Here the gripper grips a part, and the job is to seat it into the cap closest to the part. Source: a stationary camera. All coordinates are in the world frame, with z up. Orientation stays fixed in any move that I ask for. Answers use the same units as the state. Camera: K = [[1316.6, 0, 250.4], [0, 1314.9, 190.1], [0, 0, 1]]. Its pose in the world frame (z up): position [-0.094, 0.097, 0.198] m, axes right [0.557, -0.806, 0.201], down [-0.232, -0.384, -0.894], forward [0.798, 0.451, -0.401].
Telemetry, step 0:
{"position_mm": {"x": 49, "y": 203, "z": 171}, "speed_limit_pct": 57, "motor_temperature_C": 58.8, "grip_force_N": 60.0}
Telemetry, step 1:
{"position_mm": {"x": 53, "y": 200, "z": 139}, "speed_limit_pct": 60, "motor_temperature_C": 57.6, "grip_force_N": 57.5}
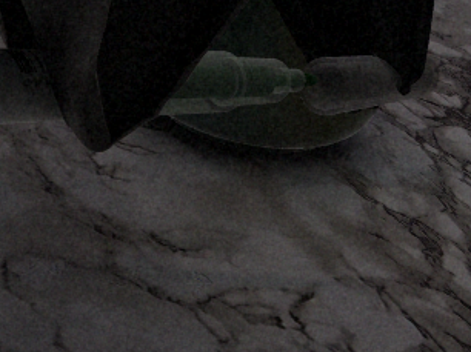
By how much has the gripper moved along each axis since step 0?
{"x": 4, "y": -3, "z": -32}
